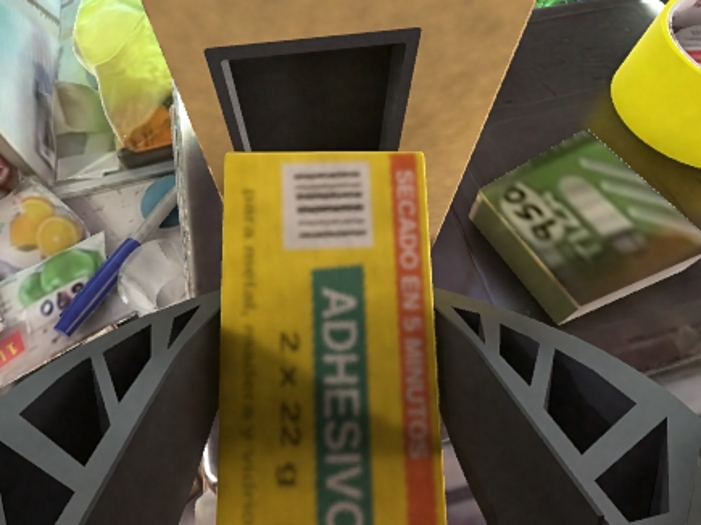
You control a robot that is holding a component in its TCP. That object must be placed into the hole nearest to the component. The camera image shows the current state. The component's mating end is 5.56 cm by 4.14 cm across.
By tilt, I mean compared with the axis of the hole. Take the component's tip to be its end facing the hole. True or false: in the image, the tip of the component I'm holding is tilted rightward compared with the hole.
True
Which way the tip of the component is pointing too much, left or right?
It points too much to the right.
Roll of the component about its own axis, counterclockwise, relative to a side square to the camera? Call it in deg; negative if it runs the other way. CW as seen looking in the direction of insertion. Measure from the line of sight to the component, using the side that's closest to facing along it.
-1
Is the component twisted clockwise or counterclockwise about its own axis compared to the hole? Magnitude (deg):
0°
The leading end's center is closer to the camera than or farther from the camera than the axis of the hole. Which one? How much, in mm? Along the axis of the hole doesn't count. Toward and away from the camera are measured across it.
2 mm farther
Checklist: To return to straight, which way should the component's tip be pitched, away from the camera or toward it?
The tip should be pitched 21° away from the camera.
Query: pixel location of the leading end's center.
[322, 175]
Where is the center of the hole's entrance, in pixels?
[318, 129]
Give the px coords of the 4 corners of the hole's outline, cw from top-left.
[220, 60], [406, 42], [384, 175], [255, 190]
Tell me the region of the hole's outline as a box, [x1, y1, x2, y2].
[220, 42, 406, 190]
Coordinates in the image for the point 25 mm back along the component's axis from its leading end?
[326, 272]
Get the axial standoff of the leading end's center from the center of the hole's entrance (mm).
14
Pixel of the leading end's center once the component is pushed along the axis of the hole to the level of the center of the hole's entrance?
[316, 134]
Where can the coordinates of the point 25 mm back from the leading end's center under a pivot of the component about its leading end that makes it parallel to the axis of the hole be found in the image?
[335, 264]
